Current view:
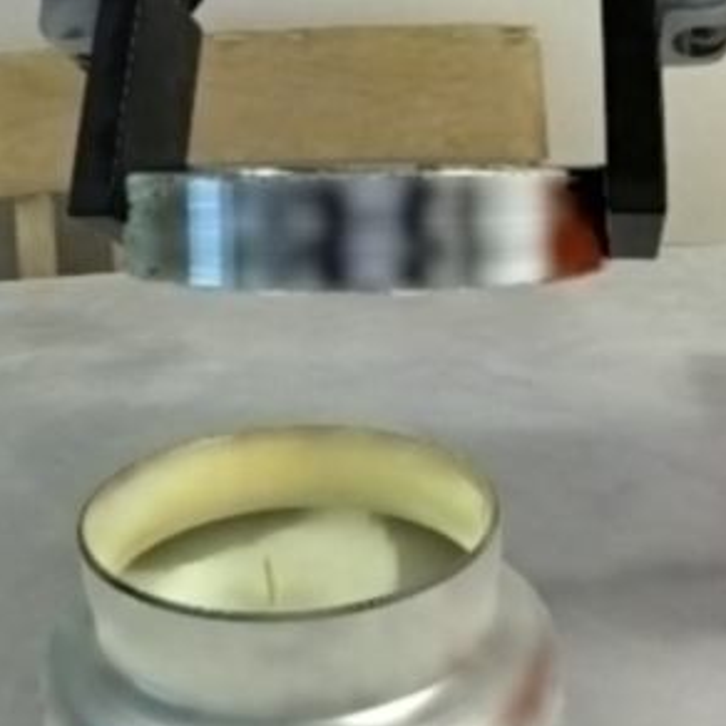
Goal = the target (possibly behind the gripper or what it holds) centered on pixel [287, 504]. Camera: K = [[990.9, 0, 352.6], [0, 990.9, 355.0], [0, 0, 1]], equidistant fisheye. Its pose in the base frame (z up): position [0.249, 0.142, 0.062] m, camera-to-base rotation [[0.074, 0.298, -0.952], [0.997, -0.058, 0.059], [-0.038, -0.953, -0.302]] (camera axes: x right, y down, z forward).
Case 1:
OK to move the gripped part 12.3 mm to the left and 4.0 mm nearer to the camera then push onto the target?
No. Swing the gripped part's back end 5° nearer to the camera, pivoting on its bottom. Then make that move, and guide it straight on.
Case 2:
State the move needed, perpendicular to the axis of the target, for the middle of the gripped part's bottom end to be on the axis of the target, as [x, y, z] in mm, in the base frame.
[3.6, -12.4, 0.0]
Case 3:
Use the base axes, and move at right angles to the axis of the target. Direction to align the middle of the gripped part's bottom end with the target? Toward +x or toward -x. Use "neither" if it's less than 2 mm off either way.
+x
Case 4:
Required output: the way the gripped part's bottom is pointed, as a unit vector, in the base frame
[0.09, -0.03, -1.00]
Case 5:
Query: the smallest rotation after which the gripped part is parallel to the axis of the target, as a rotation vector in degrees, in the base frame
[2, 5, 0]
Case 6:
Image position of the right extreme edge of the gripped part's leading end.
(600, 256)
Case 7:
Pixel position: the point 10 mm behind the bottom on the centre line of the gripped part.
(365, 184)
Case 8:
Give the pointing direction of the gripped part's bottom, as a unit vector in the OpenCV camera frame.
[0.02, 0.98, 0.21]
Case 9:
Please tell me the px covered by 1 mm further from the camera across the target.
3.2
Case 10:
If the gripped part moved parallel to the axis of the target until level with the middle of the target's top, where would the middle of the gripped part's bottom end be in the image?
(374, 487)
